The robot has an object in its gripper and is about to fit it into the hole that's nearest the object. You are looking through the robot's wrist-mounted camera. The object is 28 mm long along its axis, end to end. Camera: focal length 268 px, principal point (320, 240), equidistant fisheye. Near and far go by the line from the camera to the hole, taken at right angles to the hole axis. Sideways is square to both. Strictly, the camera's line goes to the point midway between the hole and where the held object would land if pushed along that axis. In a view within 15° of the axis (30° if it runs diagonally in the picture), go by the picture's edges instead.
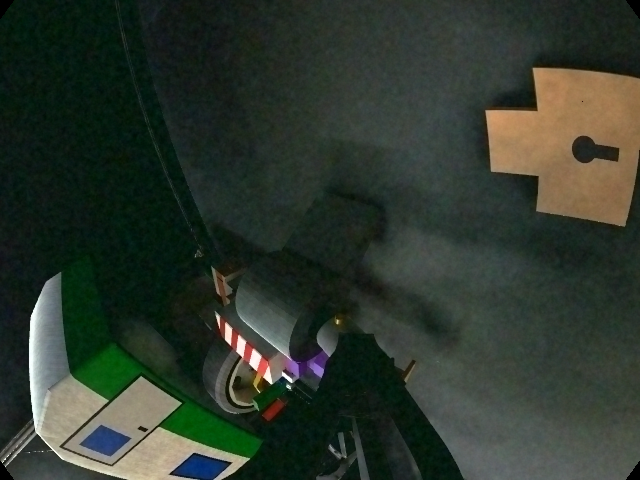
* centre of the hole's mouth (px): (322, 323)
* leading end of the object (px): (332, 328)
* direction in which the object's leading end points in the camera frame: [-0.56, -0.46, 0.69]
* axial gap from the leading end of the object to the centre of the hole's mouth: 6 mm
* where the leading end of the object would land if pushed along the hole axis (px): (322, 322)
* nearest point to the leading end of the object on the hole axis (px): (331, 329)
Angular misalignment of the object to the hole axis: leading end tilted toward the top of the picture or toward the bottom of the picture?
up
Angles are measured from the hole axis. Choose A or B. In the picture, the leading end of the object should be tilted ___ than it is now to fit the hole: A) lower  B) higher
A
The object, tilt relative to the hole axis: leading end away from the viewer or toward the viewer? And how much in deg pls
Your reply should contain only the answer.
6.5 deg away
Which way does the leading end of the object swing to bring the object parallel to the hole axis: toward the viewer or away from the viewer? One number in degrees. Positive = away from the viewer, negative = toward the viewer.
-6.5
